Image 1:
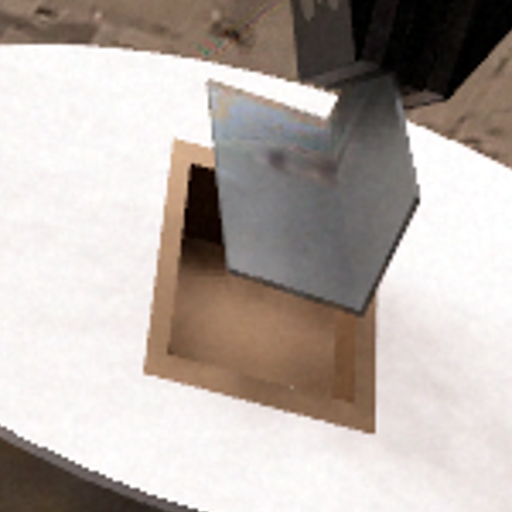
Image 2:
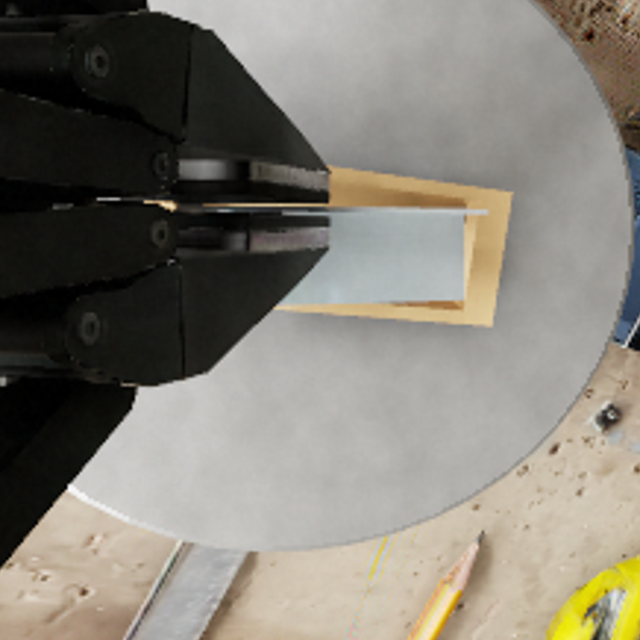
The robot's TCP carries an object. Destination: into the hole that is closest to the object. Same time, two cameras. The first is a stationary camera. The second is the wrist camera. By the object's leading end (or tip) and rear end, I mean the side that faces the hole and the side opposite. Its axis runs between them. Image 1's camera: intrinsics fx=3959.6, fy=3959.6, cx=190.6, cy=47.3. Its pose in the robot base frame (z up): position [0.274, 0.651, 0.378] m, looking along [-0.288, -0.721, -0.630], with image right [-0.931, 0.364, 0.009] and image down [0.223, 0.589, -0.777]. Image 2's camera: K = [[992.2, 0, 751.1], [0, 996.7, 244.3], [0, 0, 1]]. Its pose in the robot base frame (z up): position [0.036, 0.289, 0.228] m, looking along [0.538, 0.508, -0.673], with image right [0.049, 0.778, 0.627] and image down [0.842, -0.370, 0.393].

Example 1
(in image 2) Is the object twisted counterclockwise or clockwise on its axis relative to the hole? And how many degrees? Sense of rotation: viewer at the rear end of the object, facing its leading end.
6.7 deg counterclockwise

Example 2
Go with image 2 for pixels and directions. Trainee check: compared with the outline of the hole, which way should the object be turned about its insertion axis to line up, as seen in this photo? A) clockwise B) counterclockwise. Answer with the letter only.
A

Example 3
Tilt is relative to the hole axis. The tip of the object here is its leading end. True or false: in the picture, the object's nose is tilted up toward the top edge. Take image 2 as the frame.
False

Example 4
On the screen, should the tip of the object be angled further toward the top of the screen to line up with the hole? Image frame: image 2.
Yes

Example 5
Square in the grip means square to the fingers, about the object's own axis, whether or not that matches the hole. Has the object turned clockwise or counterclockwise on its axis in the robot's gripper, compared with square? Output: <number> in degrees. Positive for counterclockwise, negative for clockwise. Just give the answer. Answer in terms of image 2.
+1.1

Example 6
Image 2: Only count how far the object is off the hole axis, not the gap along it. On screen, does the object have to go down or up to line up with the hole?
Up

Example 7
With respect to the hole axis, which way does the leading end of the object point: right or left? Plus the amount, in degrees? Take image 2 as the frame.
2.8 deg left

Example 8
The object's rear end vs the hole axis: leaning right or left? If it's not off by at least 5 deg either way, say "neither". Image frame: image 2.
neither
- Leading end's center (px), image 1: [281, 195]
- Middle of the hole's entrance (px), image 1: [268, 277]
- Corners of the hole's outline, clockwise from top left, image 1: [190, 162], [358, 207], [354, 403], [167, 354]
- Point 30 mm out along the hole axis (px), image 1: [336, 61]
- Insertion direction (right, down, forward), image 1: [-0.26, 0.88, 0.39]
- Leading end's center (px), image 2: [330, 255]
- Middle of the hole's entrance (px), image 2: [331, 240]
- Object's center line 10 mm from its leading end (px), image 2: [337, 257]
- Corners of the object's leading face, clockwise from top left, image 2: [177, 205], [463, 209], [463, 299], [177, 308]
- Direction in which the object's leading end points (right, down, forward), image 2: [-0.50, -0.03, 0.86]
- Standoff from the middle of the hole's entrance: 10.6 mm
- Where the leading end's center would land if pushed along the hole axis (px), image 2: [325, 247]
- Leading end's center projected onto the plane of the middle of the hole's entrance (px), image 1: [257, 270]

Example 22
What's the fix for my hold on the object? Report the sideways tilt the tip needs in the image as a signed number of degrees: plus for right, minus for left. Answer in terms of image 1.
7.1°
